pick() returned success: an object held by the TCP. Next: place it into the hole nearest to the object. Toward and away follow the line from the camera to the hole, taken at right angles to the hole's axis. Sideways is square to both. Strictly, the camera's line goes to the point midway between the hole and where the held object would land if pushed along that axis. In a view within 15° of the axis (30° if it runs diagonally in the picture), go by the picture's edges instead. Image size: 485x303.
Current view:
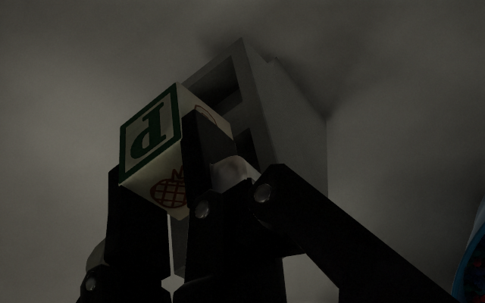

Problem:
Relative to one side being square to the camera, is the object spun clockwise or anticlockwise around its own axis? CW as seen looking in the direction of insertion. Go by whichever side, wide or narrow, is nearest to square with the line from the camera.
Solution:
clockwise
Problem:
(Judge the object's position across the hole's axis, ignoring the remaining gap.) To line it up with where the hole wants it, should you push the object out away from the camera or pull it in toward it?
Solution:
Pull in
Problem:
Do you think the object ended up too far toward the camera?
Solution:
No
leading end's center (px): [206, 171]
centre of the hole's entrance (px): [221, 180]
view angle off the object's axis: 54°
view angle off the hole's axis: 51°
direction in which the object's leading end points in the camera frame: [0.62, 0.48, 0.62]
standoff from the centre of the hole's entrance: 6 mm
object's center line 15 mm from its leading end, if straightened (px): [178, 152]
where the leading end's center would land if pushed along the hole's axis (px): [216, 178]
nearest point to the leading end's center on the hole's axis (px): [211, 173]
